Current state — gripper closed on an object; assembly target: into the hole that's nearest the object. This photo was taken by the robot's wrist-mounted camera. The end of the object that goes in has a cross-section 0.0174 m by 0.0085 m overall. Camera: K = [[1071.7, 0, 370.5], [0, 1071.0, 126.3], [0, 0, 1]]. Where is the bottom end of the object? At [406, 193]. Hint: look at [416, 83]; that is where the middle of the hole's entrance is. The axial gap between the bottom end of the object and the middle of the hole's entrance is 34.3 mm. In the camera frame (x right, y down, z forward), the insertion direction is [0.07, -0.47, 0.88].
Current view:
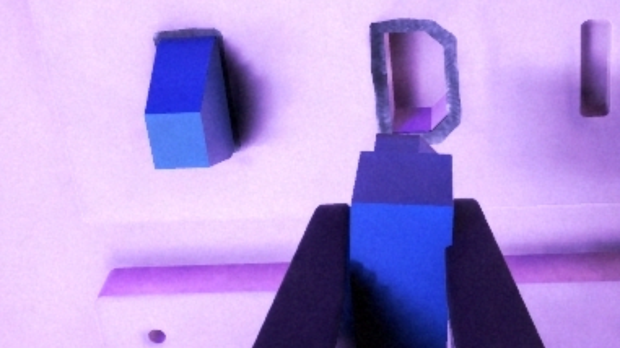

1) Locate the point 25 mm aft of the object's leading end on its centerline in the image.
[399, 284]
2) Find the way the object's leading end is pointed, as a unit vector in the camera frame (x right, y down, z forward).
[0.06, -0.36, 0.93]
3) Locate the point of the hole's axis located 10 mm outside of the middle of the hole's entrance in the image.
[414, 111]
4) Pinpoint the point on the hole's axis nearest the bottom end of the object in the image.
[409, 192]
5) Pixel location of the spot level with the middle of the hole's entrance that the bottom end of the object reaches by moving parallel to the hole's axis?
[413, 84]
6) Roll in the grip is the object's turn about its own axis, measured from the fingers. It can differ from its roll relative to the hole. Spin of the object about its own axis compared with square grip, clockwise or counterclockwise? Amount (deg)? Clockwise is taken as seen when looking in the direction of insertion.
Clockwise, 5°
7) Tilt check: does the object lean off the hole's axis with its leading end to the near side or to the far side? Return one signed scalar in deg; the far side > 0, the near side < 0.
7
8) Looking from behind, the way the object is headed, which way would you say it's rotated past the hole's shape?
Clockwise.
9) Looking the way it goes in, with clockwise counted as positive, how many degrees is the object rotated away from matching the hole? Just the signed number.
+5
